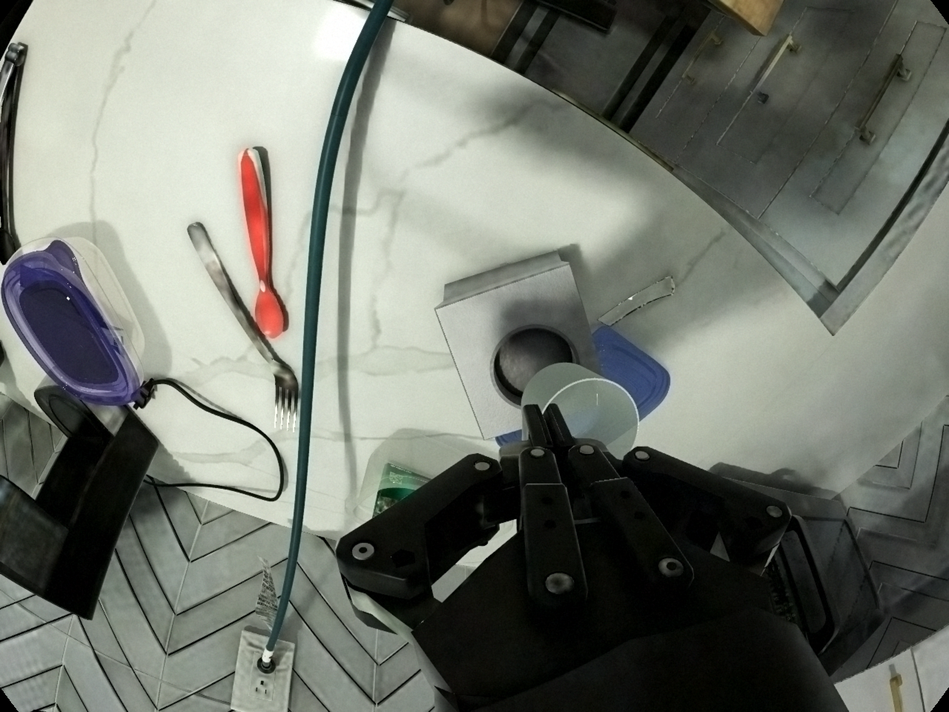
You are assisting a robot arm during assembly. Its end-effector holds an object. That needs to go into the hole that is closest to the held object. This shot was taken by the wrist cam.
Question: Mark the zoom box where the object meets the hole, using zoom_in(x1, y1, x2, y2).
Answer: zoom_in(470, 320, 670, 520)
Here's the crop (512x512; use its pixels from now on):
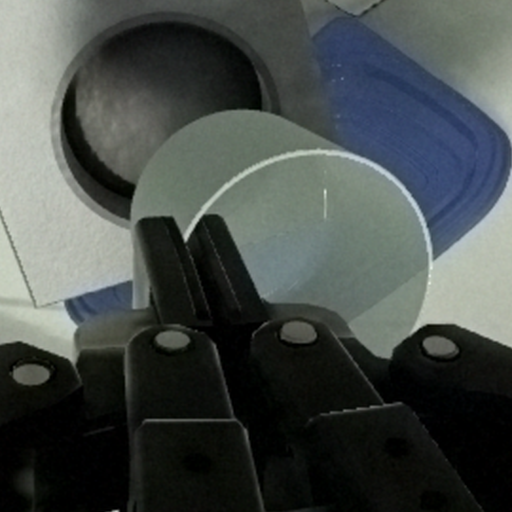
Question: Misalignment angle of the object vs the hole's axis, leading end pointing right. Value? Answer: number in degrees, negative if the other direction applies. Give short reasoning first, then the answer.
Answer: Leading end at [233, 213]
30 mm back along its center line: [275, 256]
If it were straight, that would be at [254, 273]
The difference has a component of 25.5 px right
At about 5.46 px/mm, that's 25.5 / 5.46 = 4.7 mm
Its back end leans asin(4.7 / 30) = 9° that way, so its leading end points left
Answer: -9
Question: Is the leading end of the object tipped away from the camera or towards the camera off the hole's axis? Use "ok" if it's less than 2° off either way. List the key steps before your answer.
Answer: Leading end at [233, 213]
30 mm back along its center line: [275, 256]
If it were straight, that would be at [254, 273]
The difference has a component of 8.7 px towards the camera
At about 4.89 px/mm, that's 8.7 / 4.89 = 1.8 mm
Its back end leans asin(1.8 / 30) = 3° that way, so its leading end points away from the camera
Answer: away
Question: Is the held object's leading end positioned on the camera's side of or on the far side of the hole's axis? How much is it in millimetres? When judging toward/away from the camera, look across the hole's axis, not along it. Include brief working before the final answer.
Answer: Leading end at [233, 213], hole at [166, 126]
Gap along the axis ≈ 14.1 mm
Pushed straight in, it lands at [225, 190]
Its miss has a component of 78.1 px away from the camera
Scale that way ≈ 4.28 px/mm
Offset = 78.1 / 4.28 = 18.2 mm
Answer: far side, 18.2 mm
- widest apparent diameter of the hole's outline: 213 px
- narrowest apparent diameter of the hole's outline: 203 px
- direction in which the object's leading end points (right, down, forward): [-0.05, -0.15, 0.99]
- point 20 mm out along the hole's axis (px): [173, 155]
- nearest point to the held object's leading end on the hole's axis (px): [171, 146]
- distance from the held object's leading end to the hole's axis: 20.1 mm
